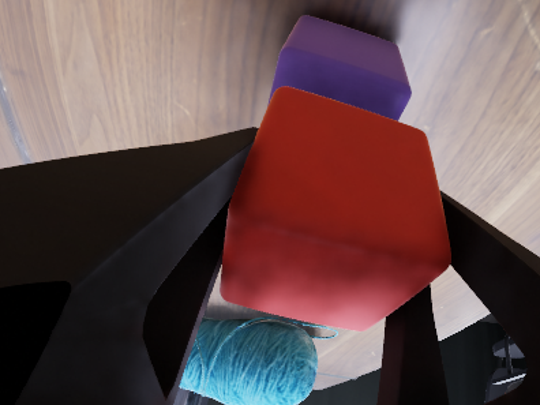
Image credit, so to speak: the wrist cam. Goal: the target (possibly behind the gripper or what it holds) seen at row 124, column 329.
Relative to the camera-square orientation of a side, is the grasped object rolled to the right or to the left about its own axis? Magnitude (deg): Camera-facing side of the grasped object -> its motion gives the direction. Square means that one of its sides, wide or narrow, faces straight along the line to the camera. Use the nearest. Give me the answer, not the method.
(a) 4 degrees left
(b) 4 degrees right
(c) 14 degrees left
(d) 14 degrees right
d
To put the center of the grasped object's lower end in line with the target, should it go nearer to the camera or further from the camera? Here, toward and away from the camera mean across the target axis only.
nearer
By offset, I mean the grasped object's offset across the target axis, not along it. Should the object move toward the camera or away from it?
toward
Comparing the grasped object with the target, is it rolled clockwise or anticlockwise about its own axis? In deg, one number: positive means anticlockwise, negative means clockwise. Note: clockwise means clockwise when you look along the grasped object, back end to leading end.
-1
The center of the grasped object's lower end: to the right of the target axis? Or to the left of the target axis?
right
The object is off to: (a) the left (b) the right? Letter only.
b
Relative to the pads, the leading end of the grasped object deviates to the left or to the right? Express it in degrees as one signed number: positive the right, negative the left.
0
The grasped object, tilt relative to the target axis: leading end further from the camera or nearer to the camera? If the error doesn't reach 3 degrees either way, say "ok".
ok
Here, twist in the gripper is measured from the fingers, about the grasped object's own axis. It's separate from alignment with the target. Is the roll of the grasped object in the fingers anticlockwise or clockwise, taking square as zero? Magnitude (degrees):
0 degrees
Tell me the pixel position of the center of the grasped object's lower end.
(332, 160)
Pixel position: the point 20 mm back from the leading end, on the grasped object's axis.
(326, 213)
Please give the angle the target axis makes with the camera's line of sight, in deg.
35 degrees
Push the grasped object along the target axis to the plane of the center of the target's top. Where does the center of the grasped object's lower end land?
(335, 132)
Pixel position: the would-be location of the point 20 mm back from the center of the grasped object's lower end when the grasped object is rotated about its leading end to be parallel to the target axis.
(325, 213)
